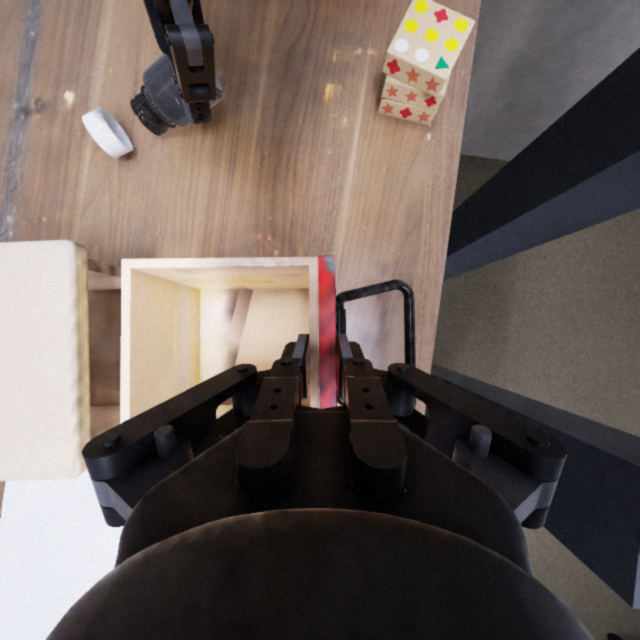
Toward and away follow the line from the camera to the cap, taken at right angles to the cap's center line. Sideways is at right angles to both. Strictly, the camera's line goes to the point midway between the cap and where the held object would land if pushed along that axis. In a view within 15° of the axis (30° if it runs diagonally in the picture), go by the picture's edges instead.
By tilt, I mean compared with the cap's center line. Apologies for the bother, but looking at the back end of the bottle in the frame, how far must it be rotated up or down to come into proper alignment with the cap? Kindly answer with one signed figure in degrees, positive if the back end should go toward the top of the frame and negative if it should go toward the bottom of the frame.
-9°

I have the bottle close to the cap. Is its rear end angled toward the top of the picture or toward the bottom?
Top

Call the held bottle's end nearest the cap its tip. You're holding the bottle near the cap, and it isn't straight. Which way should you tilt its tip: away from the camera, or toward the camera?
toward

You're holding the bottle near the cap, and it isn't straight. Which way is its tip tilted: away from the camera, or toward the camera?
away

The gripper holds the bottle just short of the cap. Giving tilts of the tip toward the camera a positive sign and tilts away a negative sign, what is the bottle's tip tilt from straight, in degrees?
-16°

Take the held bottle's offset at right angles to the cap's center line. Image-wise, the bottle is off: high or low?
Low

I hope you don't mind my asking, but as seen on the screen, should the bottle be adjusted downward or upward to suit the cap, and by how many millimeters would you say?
Upward, 2.1 mm

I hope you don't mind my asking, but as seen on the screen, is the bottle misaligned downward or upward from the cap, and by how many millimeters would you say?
Downward, 2.1 mm
